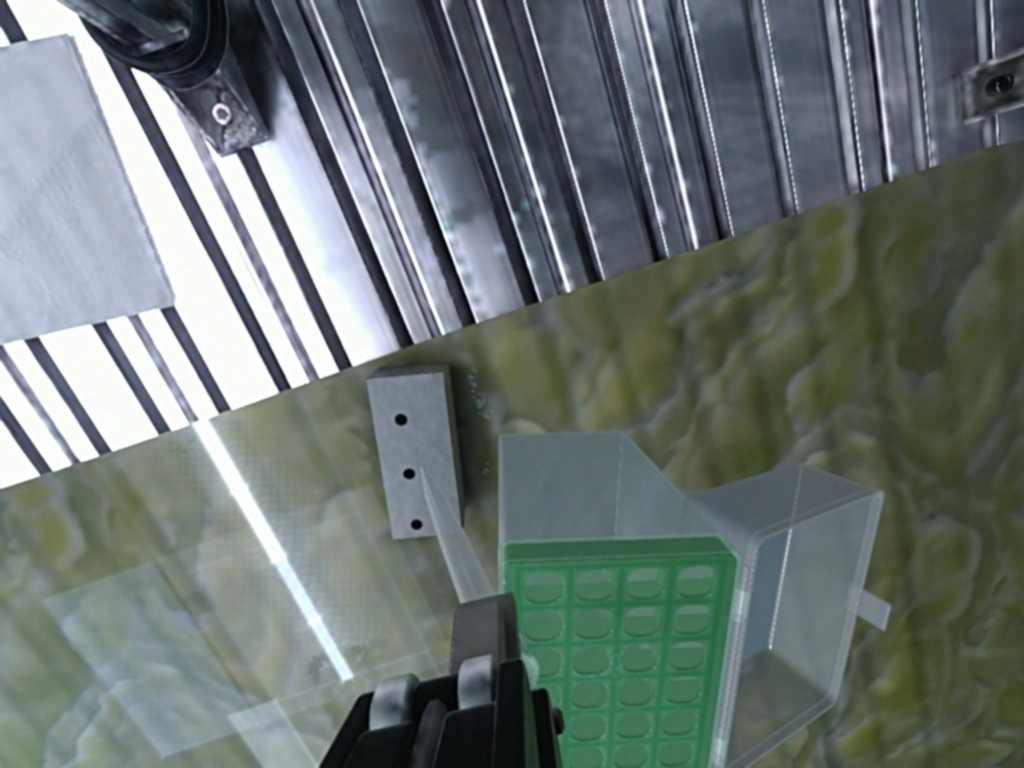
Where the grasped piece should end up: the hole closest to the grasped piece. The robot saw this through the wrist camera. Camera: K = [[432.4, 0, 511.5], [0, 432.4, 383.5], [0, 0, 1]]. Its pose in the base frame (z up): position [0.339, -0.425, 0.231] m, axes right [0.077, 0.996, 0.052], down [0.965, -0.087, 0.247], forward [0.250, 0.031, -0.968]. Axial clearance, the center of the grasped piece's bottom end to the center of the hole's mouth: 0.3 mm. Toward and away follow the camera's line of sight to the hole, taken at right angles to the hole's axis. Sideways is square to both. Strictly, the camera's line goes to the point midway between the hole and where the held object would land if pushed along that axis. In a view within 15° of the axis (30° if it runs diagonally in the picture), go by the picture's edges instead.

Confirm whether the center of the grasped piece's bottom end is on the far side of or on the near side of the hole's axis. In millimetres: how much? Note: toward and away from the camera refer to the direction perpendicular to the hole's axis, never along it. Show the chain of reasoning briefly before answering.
Leading end at x=422, y=468, hole at x=409, y=473
Gap along the axis ≈ 0.3 mm
Pushed straight in, it lands at x=422, y=468
Its miss has a component of 9.8 px to the near side
Scale that way ≈ 1.6 px/mm
Offset = 9.8 / 1.6 = 6.1 mm
=> Near side, 6.1 mm

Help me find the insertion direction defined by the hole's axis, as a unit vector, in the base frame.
[0.00, 0.00, -1.00]

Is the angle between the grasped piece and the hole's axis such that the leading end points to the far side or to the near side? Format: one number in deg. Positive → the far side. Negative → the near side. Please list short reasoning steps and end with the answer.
Leading end at x=422, y=468
50 mm back along its center line: x=438, y=506
If it were straight, that would be at x=406, y=515
The difference has a component of 15.9 px to the near side
At about 1.94 px/mm, that's 15.9 / 1.94 = 8.2 mm
Its rear end leans asin(8.2 / 50) = 9° that way, so its leading end points to the far side
=> 9

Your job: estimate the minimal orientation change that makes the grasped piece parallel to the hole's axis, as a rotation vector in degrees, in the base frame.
[17, 2, 0]

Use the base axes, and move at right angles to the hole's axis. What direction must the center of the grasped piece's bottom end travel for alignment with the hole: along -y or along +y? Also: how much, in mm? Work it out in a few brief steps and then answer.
Move right ≈ -6.2 mm, along [0.44, 0.90, 0.00]
Move to the far side ≈ 6.1 mm, along [0.90, -0.44, 0.00]
y: -6.2 × 0.9 + 6.1 × -0.44 = -8.3 mm
=> -y, 8.3 mm

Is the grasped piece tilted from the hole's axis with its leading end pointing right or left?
Left

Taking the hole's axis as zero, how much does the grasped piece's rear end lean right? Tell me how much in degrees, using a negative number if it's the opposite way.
14
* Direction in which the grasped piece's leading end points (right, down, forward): [-0.34, -0.17, 0.92]
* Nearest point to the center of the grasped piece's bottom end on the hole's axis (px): x=409, y=474
